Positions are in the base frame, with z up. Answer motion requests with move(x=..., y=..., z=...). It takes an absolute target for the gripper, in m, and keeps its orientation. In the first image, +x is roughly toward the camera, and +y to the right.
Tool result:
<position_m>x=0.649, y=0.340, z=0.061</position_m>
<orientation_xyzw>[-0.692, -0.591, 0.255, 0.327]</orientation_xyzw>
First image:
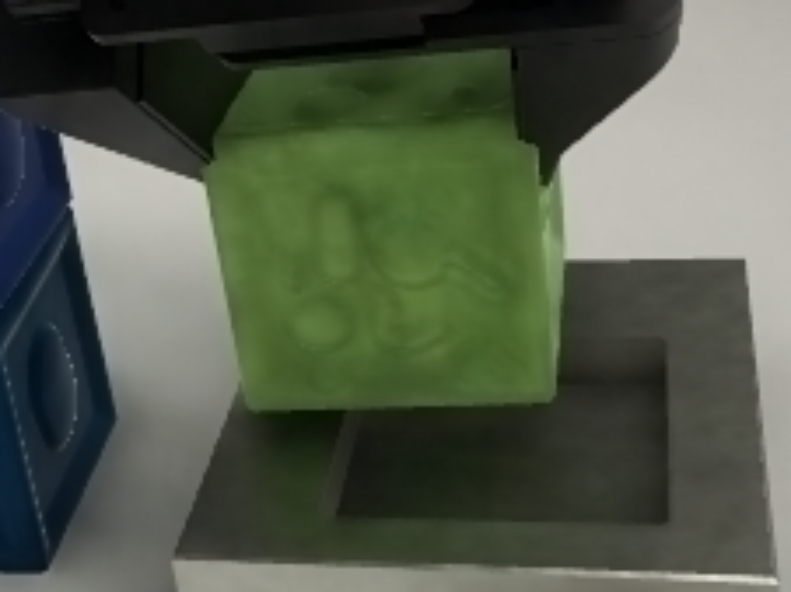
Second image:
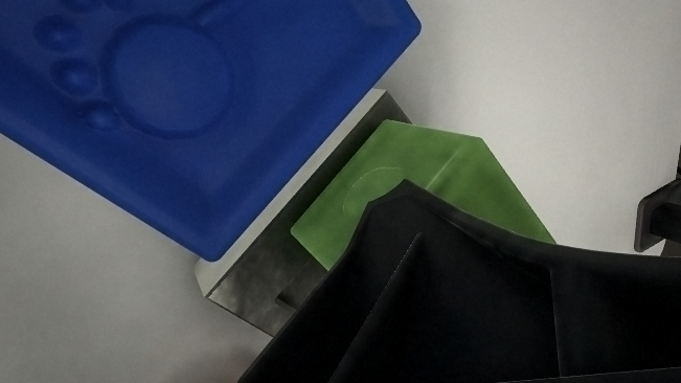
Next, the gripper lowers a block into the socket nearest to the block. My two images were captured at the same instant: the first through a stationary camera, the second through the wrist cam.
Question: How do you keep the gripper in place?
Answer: move(x=0.649, y=0.340, z=0.061)
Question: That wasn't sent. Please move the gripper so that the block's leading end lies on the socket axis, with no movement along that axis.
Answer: move(x=0.676, y=0.353, z=0.061)
